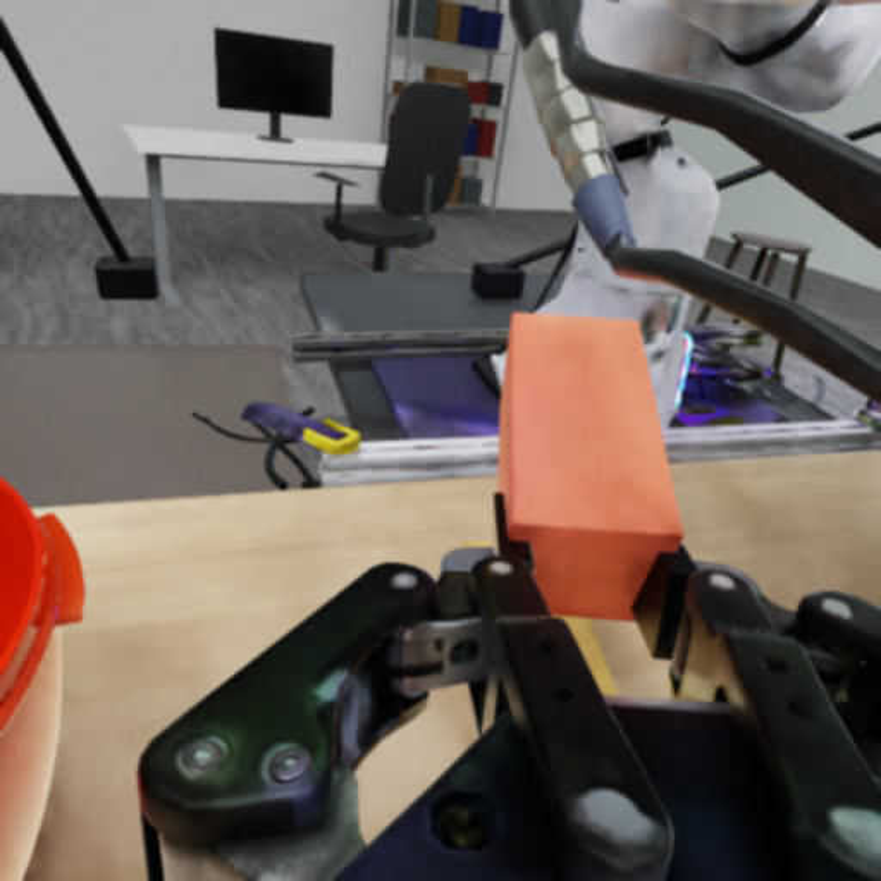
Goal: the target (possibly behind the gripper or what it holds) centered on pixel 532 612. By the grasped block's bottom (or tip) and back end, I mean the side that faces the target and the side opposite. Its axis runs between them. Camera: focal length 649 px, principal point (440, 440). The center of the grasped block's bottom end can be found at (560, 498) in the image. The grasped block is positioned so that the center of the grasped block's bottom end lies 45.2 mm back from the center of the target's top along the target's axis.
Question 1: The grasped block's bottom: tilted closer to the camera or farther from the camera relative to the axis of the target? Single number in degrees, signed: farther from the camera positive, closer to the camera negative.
17
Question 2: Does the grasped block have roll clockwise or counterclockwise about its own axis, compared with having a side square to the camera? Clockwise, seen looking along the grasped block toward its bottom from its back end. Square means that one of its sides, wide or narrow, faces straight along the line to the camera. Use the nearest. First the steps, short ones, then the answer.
Across its bottom, its midline runs from (497, 493) to (625, 503)
Square to the camera, that would run from (499, 482) to (625, 514)
So it's rolled about 13° counterclockwise
Answer: counterclockwise
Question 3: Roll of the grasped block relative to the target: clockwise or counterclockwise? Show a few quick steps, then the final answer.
Across its bottom, its midline runs from (497, 493) to (625, 503)
Matched to the target, that would run from (497, 500) to (623, 496)
So it's rolled about 8° clockwise
Answer: clockwise
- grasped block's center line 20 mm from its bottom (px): (572, 450)
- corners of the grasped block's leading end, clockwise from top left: (499, 403), (611, 411), (643, 625), (493, 612)
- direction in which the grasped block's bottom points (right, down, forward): [-0.02, 0.70, 0.72]
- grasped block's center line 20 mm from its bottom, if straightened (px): (575, 438)
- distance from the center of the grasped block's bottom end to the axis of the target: 0.5 mm
